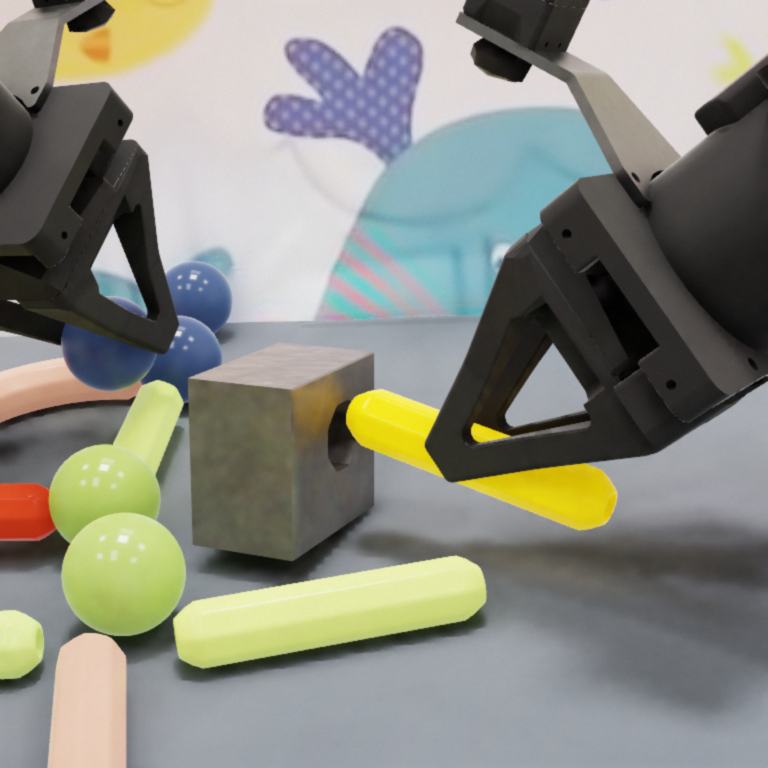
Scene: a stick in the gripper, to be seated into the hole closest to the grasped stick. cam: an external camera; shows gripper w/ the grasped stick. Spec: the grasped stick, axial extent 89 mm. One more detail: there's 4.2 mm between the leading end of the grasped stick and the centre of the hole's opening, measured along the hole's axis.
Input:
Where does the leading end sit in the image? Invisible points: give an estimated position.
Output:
(355, 410)
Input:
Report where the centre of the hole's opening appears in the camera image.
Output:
(343, 435)
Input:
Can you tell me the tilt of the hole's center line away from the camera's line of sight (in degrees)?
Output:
65 deg
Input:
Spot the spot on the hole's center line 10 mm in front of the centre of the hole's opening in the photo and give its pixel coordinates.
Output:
(371, 439)
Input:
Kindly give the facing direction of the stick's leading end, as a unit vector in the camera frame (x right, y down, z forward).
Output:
[-0.84, -0.31, 0.44]
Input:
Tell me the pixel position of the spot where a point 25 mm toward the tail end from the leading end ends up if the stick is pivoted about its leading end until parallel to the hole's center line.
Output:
(427, 419)
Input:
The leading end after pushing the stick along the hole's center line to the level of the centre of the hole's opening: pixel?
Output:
(343, 409)
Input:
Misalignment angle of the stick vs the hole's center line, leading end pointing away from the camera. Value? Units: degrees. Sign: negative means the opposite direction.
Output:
3
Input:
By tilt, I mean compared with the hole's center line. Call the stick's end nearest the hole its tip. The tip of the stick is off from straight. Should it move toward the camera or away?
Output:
toward
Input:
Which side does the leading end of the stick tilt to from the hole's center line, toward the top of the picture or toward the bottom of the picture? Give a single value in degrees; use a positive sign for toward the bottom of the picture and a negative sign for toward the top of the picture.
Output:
-13
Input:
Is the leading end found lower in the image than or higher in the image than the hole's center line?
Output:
higher
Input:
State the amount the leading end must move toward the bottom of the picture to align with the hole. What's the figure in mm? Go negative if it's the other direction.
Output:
8.2
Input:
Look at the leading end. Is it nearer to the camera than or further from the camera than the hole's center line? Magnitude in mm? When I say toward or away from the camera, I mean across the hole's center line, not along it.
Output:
nearer, 2.4 mm
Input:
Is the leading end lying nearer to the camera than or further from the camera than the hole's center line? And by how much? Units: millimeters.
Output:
nearer, 2.4 mm
